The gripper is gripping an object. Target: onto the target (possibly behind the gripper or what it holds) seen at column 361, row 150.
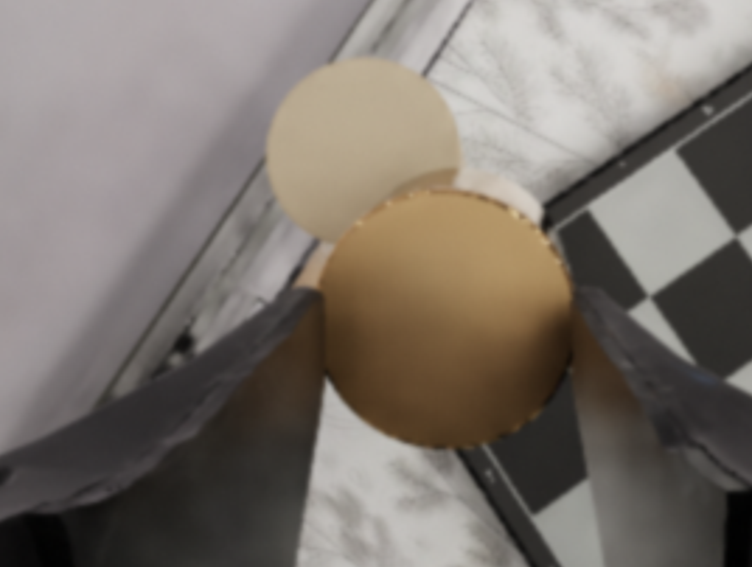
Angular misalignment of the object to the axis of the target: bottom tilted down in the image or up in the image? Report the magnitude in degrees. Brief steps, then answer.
Bottom at (459, 273)
30 mm back along its center line: (447, 311)
If it were straight, that would be at (451, 268)
The difference has a component of 42.9 px down in the image
At about 6.06 px/mm, that's 42.9 / 6.06 = 7.1 mm
Its tail end leans asin(7.1 / 30) = 14° that way, so its bottom points up in the image
Answer: 14° up
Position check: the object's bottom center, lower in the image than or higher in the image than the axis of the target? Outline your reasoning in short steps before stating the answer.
Bottom at (459, 273), target at (361, 150)
Gap along the axis ≈ 13.5 mm
Pushed straight on, it lands at (462, 275)
Its miss has a component of 124.4 px down in the image
Scale that way ≈ 4.58 px/mm
Offset = 124.4 / 4.58 = 27.2 mm
Answer: Lower
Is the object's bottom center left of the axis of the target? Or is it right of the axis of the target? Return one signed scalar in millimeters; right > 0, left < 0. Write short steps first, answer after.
Bottom at (459, 273), target at (361, 150)
Gap along the axis ≈ 13.5 mm
Pushed straight on, it lands at (462, 275)
Its miss has a component of 102.1 px right
Scale that way ≈ 4.59 px/mm
Offset = 102.1 / 4.59 = 22.2 mm
Answer: +22.2
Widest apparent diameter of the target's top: 197 px
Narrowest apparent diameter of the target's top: 189 px
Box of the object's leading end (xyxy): [354, 168, 565, 376]
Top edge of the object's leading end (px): (458, 167)
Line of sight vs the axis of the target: 13°
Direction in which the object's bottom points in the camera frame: [0.02, -0.09, 1.00]
